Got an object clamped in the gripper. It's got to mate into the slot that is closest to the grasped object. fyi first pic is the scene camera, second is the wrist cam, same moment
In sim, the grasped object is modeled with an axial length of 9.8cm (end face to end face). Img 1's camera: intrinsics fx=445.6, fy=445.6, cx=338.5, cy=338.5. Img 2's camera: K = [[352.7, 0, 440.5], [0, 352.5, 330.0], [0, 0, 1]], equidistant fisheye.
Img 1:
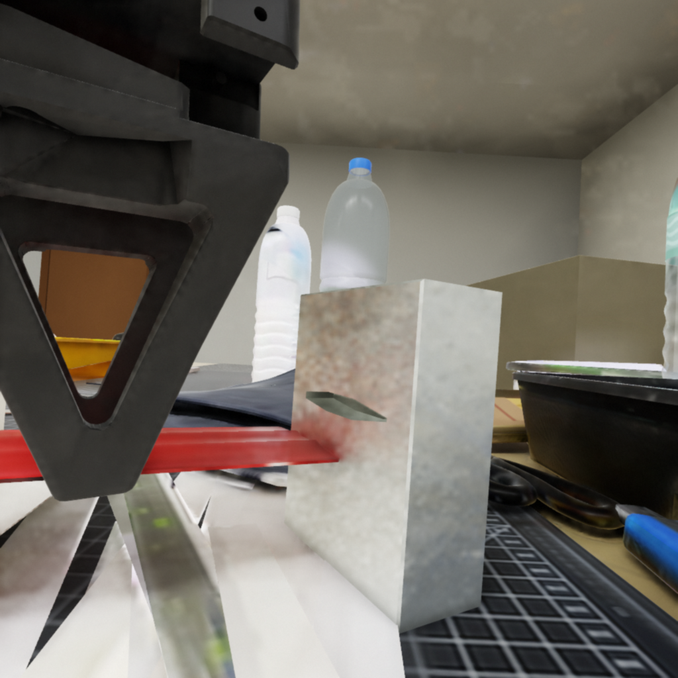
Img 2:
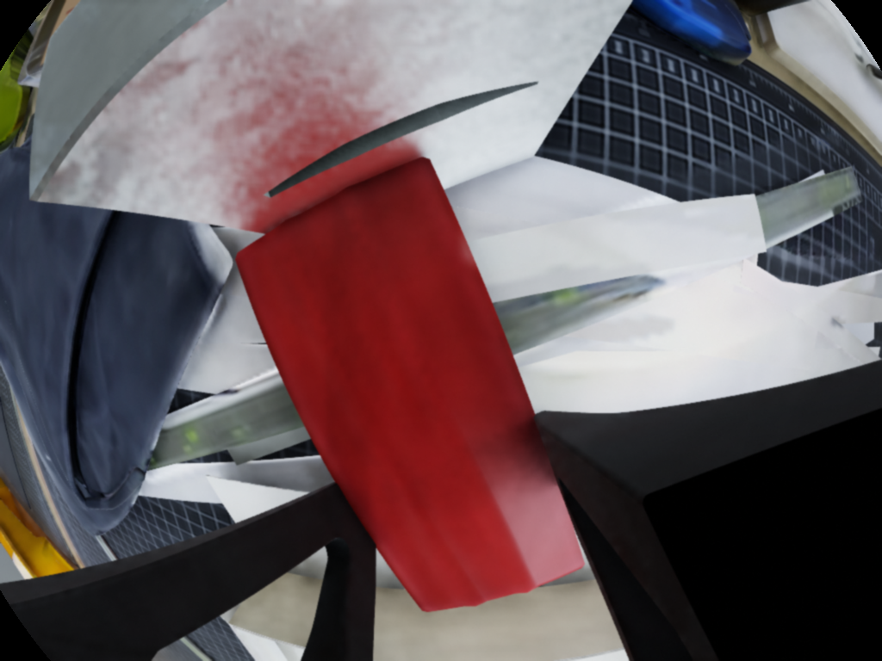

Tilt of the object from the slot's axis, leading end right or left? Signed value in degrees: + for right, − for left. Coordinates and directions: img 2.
0
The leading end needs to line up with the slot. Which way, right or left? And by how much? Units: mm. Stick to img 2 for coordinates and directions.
right, 16.0 mm
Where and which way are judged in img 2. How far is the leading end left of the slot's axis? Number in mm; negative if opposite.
16.0
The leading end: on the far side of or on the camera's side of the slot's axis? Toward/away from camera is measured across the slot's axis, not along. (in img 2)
far side
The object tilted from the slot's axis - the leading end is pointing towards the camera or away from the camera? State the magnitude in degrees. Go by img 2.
away, 1°
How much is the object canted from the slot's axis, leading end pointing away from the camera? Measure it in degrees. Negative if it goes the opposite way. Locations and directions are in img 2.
1
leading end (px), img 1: [306, 442]
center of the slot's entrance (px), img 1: [340, 405]
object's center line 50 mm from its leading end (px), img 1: [138, 448]
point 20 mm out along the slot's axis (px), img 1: [275, 406]
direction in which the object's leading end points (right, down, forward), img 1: [0.85, 0.09, 0.51]
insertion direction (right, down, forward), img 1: [0.86, 0.06, 0.51]
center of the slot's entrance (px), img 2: [398, 129]
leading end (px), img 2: [322, 204]
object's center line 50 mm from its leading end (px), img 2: [425, 443]
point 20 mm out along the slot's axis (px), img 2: [452, 253]
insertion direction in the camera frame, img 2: [-0.38, -0.92, -0.12]
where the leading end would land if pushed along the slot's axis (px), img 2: [321, 203]
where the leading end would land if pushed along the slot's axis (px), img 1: [307, 442]
